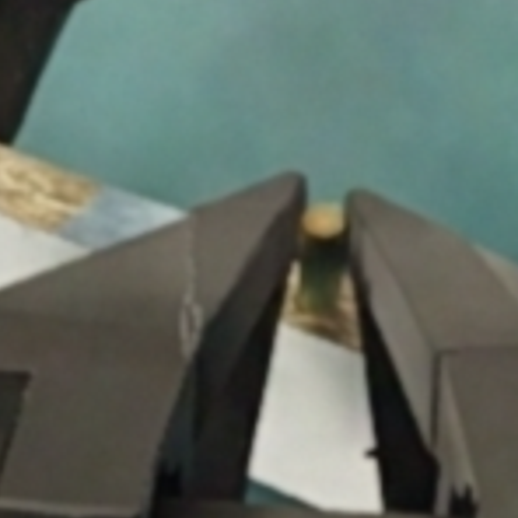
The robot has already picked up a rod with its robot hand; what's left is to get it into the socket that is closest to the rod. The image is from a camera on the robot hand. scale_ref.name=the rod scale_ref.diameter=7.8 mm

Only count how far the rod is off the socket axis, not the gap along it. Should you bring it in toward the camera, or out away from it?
Out away from it
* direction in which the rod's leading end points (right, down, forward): [-0.01, 0.57, 0.82]
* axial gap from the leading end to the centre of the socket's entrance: 3 mm
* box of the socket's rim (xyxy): [291, 281, 338, 317]
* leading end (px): (318,300)
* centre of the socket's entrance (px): (314,299)
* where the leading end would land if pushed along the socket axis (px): (317,313)
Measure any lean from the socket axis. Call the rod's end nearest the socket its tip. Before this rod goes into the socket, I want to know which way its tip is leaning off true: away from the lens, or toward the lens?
Away from the lens
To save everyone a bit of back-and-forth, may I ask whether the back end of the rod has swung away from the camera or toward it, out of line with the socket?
Toward
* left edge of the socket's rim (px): (291,297)
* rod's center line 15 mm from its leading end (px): (322,253)
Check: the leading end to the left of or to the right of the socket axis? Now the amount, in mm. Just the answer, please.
1 mm right
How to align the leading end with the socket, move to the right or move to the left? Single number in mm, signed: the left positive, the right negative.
1
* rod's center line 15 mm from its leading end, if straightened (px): (322,239)
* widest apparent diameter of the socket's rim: 46 px
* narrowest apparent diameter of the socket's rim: 35 px
